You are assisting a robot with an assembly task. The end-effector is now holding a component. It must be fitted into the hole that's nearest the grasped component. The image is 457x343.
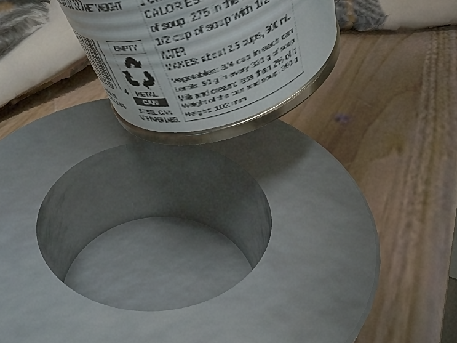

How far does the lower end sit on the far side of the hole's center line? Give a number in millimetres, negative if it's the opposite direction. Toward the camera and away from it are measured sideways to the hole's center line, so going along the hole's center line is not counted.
30.8

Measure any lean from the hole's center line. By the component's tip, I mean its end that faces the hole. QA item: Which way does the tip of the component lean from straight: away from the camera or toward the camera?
The tip leans 2° away from the camera.

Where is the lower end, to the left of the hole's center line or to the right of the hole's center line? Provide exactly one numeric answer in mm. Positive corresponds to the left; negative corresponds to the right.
-18.5

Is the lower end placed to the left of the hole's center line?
No

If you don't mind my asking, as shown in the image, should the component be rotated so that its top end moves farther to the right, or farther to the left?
Its top end should move 19° farther to the right.

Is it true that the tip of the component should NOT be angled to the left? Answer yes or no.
no
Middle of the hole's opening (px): [155, 212]
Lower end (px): [220, 66]
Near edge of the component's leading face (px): [227, 140]
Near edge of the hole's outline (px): [148, 311]
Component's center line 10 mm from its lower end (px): [210, 34]
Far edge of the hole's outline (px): [160, 140]
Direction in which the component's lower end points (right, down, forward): [0.30, 0.61, 0.73]
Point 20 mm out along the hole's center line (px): [152, 158]
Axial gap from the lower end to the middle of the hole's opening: 29.0 mm
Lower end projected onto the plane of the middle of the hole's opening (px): [215, 147]
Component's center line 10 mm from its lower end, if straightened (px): [222, 32]
